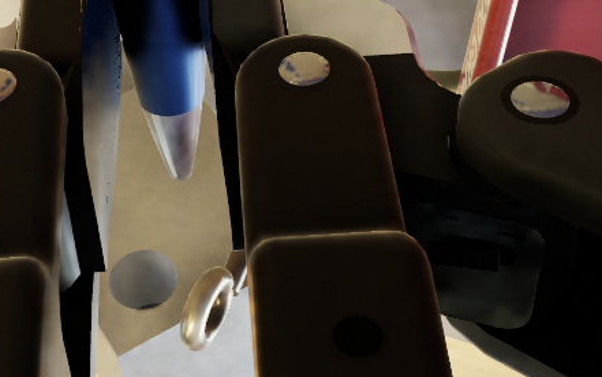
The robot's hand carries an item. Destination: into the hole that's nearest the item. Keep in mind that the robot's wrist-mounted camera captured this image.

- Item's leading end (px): [181, 174]
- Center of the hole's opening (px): [143, 279]
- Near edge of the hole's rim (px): [147, 309]
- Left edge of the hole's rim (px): [108, 285]
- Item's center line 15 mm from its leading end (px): [170, 93]
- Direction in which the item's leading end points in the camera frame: [0.09, 0.72, 0.69]
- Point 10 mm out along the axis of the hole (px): [135, 241]
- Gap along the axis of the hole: 20.1 mm
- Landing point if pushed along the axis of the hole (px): [192, 256]

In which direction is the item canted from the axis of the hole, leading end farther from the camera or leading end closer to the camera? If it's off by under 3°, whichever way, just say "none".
Closer

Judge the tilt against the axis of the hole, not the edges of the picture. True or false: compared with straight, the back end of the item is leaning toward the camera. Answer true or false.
false

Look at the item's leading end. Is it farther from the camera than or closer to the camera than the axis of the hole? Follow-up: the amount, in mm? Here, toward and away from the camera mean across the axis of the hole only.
2.4 mm farther

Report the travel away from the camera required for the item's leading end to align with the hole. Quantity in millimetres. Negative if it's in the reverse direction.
-2.4
